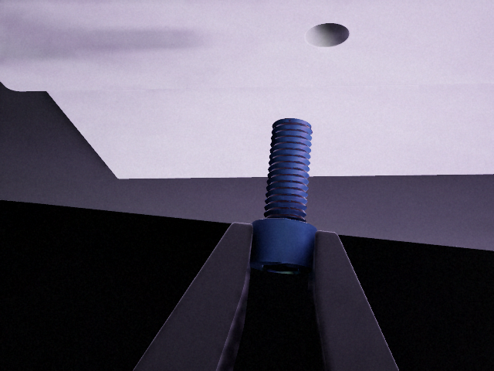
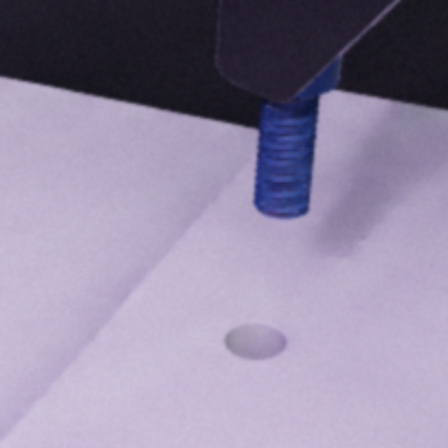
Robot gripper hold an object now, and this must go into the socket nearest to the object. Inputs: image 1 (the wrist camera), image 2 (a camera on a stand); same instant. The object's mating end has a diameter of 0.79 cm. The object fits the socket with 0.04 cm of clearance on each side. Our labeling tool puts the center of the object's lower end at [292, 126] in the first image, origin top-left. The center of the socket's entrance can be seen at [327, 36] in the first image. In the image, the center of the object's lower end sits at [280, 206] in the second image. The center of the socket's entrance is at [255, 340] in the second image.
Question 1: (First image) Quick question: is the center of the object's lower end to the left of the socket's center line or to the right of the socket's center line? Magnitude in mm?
Left, 7.6 mm
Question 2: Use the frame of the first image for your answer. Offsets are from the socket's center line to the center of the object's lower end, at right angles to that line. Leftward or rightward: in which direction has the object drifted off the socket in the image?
Leftward
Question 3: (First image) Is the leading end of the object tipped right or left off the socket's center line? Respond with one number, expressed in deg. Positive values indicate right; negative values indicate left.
+6
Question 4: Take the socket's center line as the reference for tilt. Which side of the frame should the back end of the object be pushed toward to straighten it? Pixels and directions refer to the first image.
Right
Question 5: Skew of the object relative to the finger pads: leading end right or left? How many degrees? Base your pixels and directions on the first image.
Left, 1°
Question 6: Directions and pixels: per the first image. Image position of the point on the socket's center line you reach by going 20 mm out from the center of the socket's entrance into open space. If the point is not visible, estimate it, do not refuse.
[331, 126]
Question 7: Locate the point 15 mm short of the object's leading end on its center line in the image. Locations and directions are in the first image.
[286, 200]
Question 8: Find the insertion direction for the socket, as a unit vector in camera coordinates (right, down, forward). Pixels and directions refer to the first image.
[0.00, -0.96, 0.29]
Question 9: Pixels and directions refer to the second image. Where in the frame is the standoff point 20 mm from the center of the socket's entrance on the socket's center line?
[259, 232]
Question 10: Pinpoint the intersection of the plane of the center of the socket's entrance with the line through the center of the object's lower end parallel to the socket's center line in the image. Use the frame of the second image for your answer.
[275, 312]
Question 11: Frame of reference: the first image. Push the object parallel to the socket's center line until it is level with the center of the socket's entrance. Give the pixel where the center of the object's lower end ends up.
[289, 37]
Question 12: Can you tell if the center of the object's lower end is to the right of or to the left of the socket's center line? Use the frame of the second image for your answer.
Right
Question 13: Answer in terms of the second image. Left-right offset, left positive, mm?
-2.8 mm
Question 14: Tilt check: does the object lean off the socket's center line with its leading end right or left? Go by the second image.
Left
